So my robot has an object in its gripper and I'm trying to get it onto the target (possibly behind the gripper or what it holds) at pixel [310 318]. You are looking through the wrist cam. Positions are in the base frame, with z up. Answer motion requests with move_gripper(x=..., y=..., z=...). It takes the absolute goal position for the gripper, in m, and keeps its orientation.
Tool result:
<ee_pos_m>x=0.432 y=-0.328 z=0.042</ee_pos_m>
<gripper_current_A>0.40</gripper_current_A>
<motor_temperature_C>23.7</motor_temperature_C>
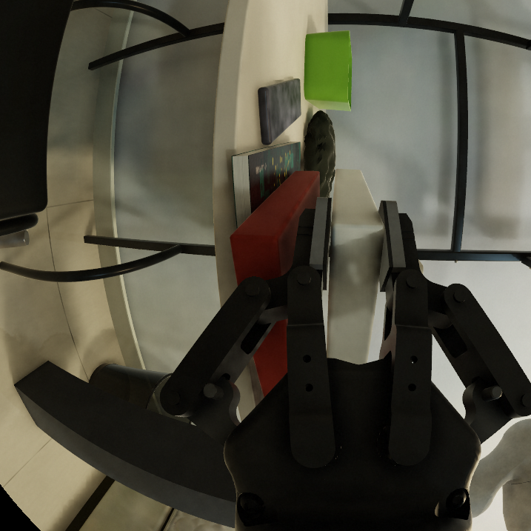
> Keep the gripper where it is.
move_gripper(x=0.432, y=-0.328, z=0.042)
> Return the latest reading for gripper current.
0.40 A
